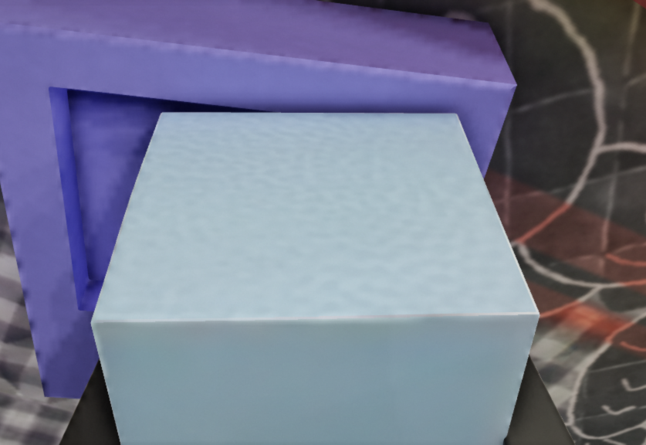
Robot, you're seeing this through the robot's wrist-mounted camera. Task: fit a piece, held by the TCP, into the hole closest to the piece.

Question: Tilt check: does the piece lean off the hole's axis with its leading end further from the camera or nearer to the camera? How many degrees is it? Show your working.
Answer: If it were straight, the piece would be seen about 41° from end-on
It's seen about 37° from end-on
Its tail end leans 41 - 37 = 4° nearer to the camera, so its leading end points further from the camera
Final answer: 4 degrees further
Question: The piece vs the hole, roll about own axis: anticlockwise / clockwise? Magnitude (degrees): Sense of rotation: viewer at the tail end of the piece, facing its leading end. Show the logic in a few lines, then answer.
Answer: Across its leading end, its midline runs from (176, 234) to (440, 232)
Matched to the hole, that would run from (175, 221) to (438, 244)
So it's rolled about 7° anticlockwise
Final answer: 7 degrees anticlockwise
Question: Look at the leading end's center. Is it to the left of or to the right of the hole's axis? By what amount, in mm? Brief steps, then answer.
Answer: Leading end at (310, 233), hole at (207, 225)
Gap along the axis ≈ 4.1 mm
Pushed straight in, it lands at (310, 221)
Its miss has a component of 101.4 px to the right
Scale that way ≈ 4.4 px/mm
Offset = 101.4 / 4.4 = 23.0 mm
Final answer: 23.0 mm right
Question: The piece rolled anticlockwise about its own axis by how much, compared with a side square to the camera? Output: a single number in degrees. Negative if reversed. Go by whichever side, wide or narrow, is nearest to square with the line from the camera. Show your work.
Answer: Across its leading end, its midline runs from (176, 234) to (440, 232)
Square to the camera, that would run from (176, 237) to (441, 229)
So it's rolled about 2° clockwise
Final answer: -2
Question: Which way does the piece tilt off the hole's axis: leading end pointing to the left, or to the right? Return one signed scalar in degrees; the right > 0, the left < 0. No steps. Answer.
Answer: -1
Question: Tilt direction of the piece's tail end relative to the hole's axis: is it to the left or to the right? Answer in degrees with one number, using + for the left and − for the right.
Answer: -1
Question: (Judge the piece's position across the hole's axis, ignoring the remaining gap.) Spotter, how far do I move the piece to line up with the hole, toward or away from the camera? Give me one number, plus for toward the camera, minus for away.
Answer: -3.9 mm
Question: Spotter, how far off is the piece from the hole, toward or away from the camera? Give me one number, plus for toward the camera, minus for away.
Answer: +3.9 mm
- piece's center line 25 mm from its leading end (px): (312, 309)
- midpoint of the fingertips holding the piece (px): (304, 275)
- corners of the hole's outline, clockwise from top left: (47, 86), (368, 121), (325, 328), (78, 310)
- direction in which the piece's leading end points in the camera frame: [-0.05, -0.58, 0.81]
